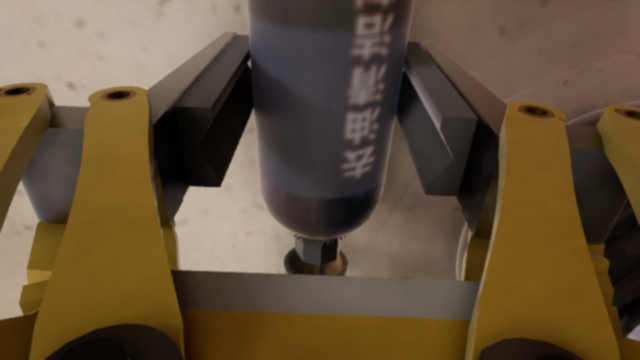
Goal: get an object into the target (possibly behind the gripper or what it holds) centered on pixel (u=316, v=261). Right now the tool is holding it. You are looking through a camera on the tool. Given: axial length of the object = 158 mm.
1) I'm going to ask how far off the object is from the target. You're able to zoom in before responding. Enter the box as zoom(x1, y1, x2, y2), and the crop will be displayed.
zoom(190, 110, 440, 360)
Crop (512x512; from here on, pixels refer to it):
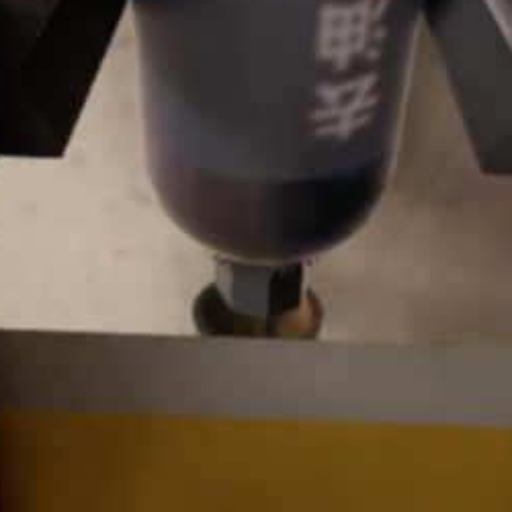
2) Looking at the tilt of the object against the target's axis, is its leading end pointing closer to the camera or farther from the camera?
Farther
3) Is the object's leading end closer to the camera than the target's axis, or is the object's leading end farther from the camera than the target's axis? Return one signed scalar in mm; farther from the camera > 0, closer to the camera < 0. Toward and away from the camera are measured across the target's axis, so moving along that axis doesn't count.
0.2
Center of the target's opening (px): [258, 310]
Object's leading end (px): [262, 283]
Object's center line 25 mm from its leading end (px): [266, 196]
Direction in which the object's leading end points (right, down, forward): [-0.04, 0.82, 0.58]
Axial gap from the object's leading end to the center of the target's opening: 7.3 mm
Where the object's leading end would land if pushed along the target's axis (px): [261, 309]
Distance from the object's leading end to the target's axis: 0.7 mm
